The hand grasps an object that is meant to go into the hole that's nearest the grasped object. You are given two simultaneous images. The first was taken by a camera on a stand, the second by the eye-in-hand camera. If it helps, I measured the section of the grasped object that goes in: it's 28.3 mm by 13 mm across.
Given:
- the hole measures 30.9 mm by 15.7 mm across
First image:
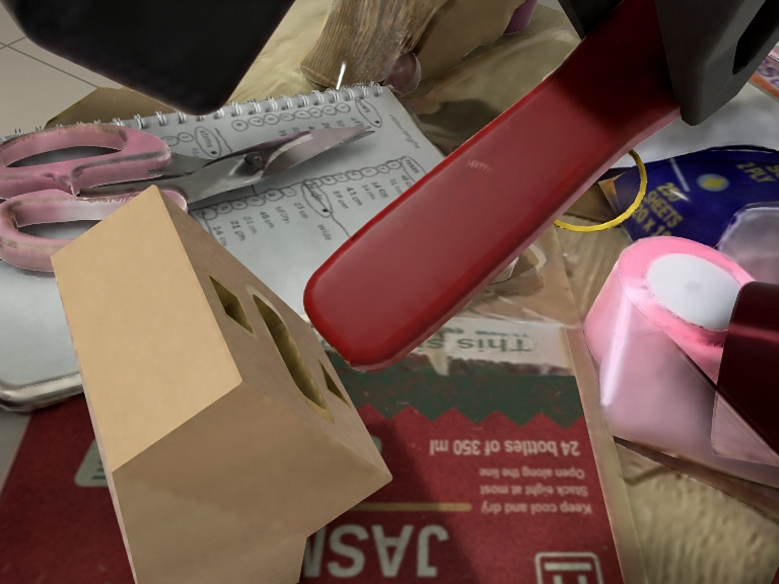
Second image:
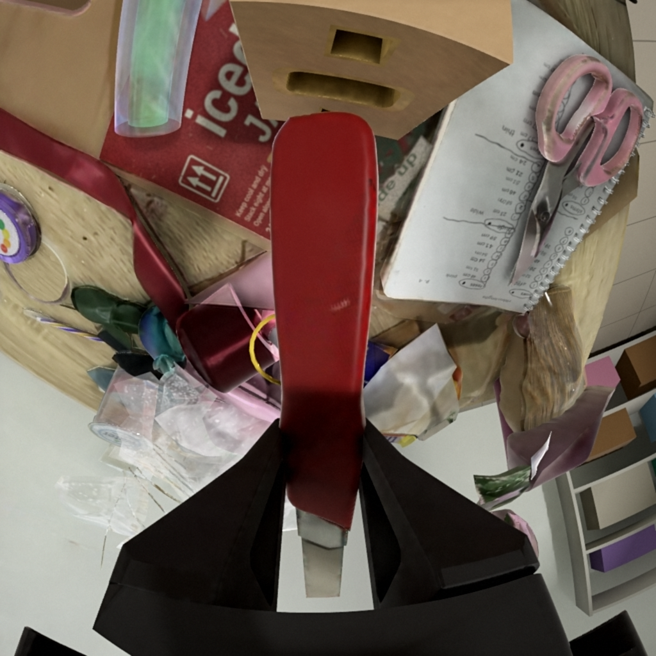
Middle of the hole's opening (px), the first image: (288, 350)
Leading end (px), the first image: (327, 342)
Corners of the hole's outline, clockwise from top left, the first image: (248, 288), (279, 315), (330, 414), (299, 392)
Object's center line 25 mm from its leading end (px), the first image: (410, 269)
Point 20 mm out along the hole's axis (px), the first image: (360, 301)
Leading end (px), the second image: (325, 116)
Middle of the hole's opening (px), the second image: (342, 89)
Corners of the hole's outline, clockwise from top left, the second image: (285, 70), (405, 91), (388, 109), (286, 92)
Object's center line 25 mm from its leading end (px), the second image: (324, 203)
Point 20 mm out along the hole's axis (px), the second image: (332, 155)
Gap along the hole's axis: 8.7 mm
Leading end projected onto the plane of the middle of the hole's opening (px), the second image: (329, 89)
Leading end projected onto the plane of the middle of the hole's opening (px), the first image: (296, 363)
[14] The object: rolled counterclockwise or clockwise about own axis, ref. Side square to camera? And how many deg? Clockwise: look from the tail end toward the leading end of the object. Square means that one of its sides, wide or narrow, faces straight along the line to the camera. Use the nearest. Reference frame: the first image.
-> 17° clockwise
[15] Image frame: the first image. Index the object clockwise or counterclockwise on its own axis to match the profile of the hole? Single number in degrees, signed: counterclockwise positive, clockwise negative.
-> -17
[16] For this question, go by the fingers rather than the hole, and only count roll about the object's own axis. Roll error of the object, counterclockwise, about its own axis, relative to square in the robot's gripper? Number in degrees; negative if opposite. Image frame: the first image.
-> 13
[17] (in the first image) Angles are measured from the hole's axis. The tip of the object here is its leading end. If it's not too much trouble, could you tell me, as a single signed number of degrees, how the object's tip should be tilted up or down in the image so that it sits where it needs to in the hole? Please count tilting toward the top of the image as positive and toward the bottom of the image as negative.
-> +7°
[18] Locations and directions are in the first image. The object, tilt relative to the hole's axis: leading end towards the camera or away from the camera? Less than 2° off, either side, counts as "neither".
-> Towards
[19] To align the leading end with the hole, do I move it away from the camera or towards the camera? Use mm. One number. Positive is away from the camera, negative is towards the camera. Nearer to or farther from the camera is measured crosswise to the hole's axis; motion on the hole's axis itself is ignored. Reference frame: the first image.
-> 1.0
